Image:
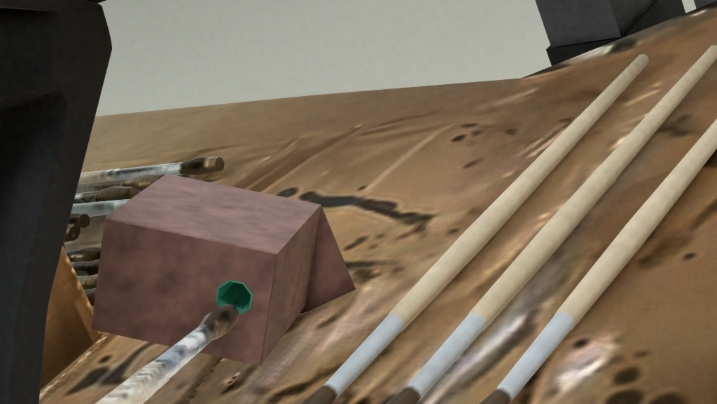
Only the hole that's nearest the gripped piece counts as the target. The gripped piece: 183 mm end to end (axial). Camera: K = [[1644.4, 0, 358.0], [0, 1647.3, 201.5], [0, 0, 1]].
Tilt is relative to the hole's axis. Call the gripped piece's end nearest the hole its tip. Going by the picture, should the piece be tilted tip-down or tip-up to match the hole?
tip-up

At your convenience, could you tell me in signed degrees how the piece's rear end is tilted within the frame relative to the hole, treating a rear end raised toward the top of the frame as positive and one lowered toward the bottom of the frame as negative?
+2°

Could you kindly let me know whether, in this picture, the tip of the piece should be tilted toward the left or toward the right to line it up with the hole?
The tip should be tilted toward the left.

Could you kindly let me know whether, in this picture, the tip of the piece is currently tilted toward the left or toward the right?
The tip is tilted toward the right.

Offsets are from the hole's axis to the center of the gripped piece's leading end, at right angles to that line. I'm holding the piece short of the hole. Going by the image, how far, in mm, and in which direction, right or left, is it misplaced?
1 mm, right
